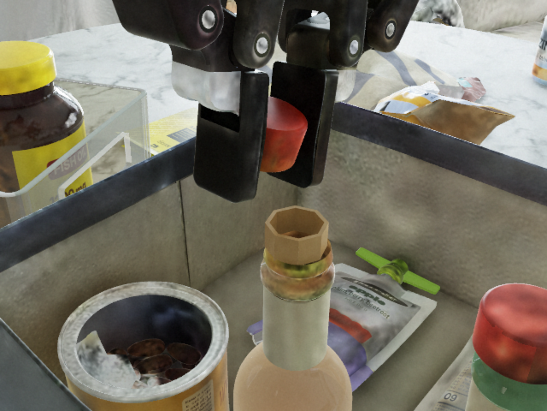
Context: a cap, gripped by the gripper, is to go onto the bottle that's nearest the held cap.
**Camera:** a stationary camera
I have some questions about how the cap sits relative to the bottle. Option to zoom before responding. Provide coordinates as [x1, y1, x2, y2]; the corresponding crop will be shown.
[170, 80, 380, 290]
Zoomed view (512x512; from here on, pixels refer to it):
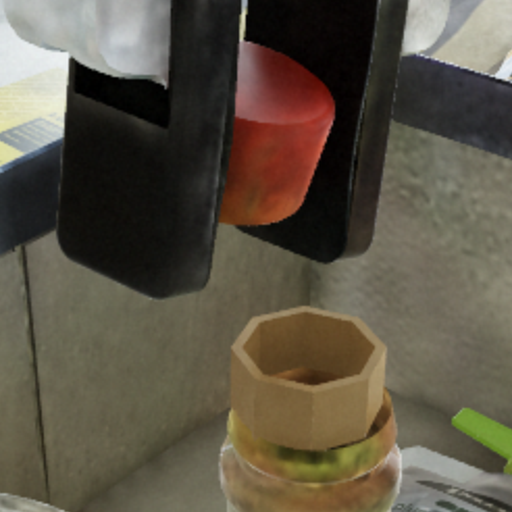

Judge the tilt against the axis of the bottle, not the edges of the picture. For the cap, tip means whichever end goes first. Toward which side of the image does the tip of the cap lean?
Left

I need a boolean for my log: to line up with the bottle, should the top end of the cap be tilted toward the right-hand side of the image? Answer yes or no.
no

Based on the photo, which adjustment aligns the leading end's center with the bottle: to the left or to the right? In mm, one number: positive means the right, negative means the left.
12.9

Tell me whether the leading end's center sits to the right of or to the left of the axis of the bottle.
Left

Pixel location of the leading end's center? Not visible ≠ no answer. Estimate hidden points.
(214,172)

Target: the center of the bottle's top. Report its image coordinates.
(308,347)

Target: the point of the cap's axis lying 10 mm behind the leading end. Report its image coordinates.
(236,103)

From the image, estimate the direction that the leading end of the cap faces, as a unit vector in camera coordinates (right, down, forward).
[-0.28, 0.81, 0.52]

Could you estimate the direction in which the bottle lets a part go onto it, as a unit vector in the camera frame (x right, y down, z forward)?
[-0.02, 0.85, 0.53]

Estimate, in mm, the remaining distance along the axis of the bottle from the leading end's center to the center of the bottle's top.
26.9 mm

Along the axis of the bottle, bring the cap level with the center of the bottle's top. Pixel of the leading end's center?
(214,347)
